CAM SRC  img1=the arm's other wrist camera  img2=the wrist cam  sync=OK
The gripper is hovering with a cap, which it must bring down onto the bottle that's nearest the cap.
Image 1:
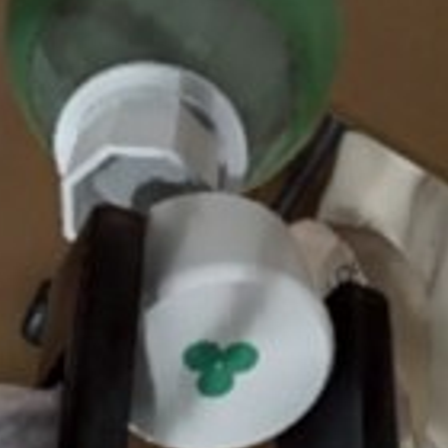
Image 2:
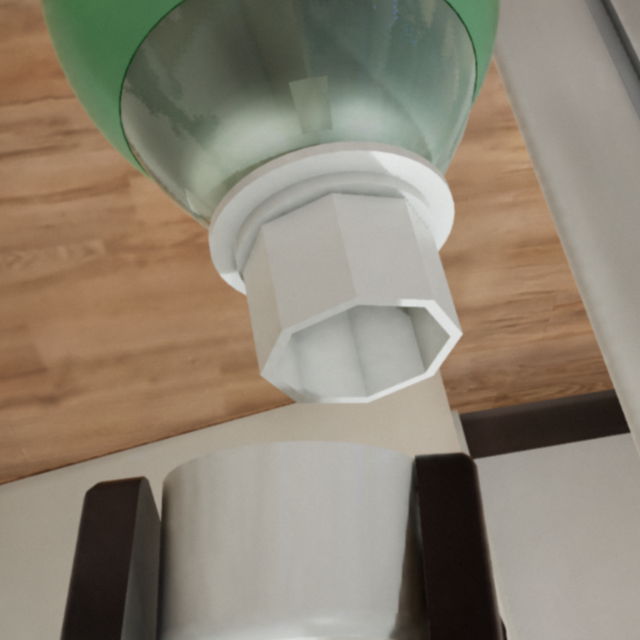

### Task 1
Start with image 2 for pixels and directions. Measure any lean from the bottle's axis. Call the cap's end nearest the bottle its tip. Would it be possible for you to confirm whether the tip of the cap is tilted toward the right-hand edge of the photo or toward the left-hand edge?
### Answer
It is tilted toward the right-hand edge.

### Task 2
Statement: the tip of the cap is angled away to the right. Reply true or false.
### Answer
true

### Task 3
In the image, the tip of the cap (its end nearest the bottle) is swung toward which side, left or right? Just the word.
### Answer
right

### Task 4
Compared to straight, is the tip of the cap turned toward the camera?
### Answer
Yes

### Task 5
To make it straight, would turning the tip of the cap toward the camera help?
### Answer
No

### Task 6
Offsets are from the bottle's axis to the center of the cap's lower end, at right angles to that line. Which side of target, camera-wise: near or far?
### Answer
Far.

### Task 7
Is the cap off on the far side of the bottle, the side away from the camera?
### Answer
Yes

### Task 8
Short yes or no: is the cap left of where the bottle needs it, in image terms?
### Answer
Yes
